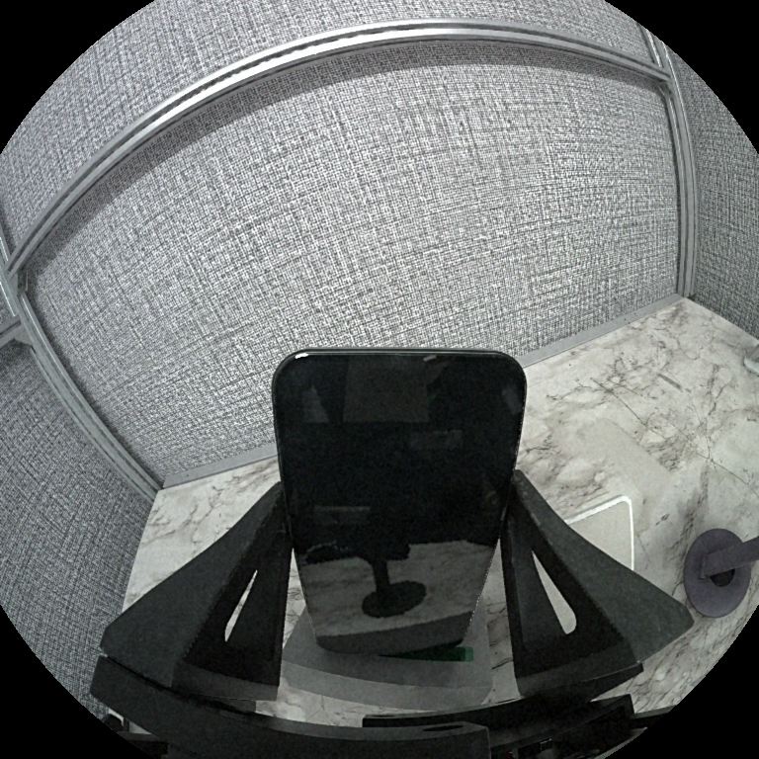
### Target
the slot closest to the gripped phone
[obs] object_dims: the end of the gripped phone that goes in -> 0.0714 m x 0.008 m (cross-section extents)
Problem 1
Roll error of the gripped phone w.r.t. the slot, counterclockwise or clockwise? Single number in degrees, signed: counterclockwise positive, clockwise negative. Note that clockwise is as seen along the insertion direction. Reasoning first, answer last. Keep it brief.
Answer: Across its leading end, its midline runs from [331, 648] to [448, 645]
Matched to the slot, that would run from [333, 640] to [449, 653]
So it's rolled about 10° counterclockwise
Answer: 10
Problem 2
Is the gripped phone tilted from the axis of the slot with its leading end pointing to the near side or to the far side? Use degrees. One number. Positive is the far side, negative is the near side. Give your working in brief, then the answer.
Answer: Leading end at [390, 649]
50 mm back along its center line: [393, 596]
If it were straight, that would be at [394, 590]
The difference has a component of 5.8 px to the near side
At about 1.7 px/mm, that's 5.8 / 1.7 = 3.4 mm
Its tail end leans asin(3.4 / 50) = 4° that way, so its leading end points to the far side
Answer: 4
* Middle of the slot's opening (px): [394, 650]
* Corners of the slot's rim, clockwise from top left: [327, 632], [465, 647], [465, 661], [321, 645]
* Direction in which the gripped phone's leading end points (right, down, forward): [-0.01, 0.98, 0.20]
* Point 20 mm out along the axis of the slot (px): [395, 630]
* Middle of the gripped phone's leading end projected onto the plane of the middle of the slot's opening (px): [390, 650]
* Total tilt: 4°
